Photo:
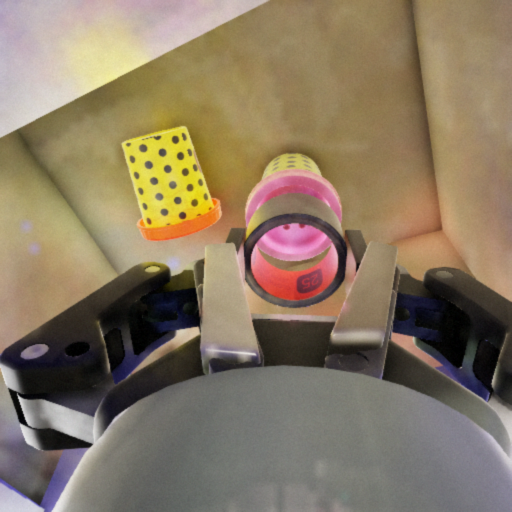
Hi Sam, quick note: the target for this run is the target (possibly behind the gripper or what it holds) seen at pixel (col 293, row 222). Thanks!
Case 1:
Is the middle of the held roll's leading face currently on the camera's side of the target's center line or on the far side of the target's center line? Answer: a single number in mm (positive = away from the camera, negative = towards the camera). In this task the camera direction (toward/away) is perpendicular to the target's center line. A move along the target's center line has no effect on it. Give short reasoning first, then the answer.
Leading end at (293, 237), target at (293, 222)
Gap along the axis ≈ 17.7 mm
Pushed straight on, it lands at (293, 220)
Its miss has a component of 1.3 px towards the camera
Scale that way ≈ 1.71 px/mm
Offset = 1.3 / 1.71 = 0.8 mm
=> -0.8
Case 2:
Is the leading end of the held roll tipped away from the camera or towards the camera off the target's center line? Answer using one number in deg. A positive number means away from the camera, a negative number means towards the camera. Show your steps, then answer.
If it were straight, the held roll would be seen about 30° from end-on
It's seen about 25° from end-on
Its tail end leans 30 - 25 = 5° towards the camera, so its leading end points away from the camera
=> +5
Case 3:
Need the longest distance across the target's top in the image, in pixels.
96
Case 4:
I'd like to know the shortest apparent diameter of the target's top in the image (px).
84
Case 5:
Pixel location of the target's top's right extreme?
(341, 219)
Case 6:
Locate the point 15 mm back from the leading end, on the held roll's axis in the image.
(293, 252)
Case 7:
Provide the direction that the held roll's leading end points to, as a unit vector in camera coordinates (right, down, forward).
[0.08, -0.46, 0.88]
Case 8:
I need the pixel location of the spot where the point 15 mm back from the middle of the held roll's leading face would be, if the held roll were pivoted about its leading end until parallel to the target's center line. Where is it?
(294, 254)
